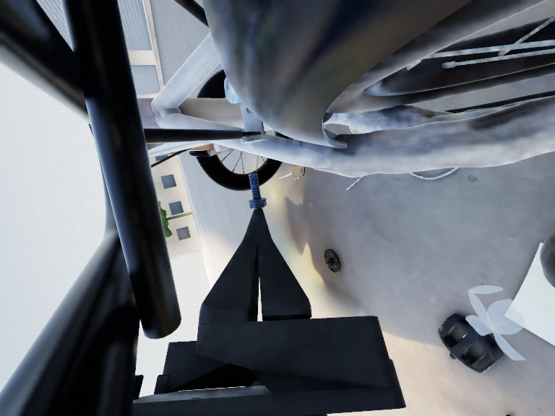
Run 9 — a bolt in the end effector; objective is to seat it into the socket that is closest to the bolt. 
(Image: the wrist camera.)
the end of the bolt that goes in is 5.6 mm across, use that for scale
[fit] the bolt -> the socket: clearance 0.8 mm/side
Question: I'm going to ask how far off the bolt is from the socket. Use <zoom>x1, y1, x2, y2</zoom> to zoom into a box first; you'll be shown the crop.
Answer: <zoom>200, 130, 300, 230</zoom>
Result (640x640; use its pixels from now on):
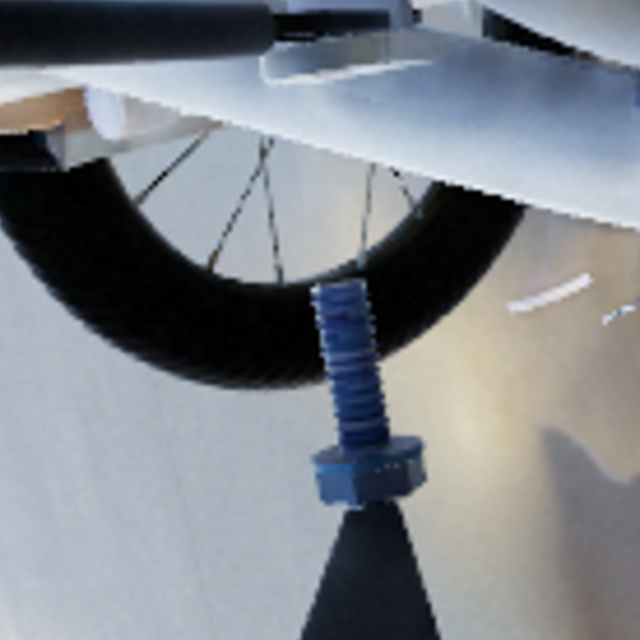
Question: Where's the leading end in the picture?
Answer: (338, 284)
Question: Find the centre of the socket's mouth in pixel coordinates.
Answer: (326, 74)
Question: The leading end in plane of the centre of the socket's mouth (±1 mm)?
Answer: No
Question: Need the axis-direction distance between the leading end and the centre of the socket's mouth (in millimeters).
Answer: 20.3 mm
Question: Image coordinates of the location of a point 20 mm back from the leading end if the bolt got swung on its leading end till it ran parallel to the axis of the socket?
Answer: (371, 476)
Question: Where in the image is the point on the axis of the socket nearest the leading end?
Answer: (360, 279)
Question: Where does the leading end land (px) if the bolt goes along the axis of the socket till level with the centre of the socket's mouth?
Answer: (302, 76)
